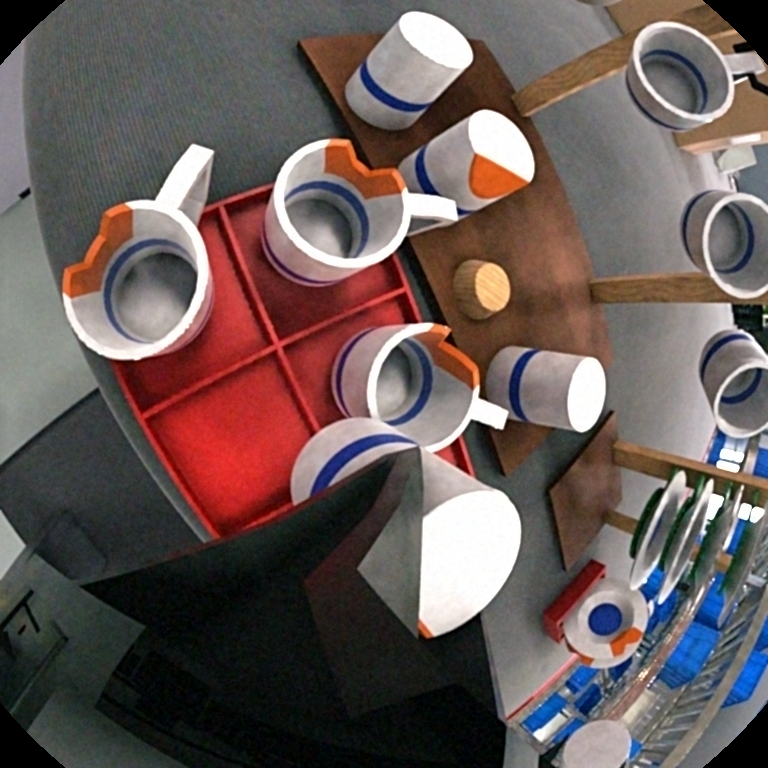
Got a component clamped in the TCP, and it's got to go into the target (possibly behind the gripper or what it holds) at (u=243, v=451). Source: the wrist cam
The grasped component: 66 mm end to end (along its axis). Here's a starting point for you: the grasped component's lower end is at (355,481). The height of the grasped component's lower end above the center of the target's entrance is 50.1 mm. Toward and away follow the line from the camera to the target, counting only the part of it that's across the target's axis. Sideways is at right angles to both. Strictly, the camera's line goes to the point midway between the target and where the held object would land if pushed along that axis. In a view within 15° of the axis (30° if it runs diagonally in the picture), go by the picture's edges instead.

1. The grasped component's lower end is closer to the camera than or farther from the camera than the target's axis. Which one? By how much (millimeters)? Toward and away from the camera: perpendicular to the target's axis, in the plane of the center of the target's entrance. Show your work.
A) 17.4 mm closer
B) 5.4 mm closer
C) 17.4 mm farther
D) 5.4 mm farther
Leading end at (355,481), target at (243,451)
Gap along the axis ≈ 50.1 mm
Pushed straight in, it lands at (321,445)
Its miss has a component of 32.1 px farther from the camera
Scale that way ≈ 1.85 px/mm
Offset = 32.1 / 1.85 = 17.4 mm
Answer: C
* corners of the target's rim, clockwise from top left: (143,419), (276,348), (338,475), (221,539)
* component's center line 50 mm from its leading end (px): (422,543)
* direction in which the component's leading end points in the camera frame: [-0.44, -0.11, 0.89]
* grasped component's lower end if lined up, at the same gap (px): (250,492)
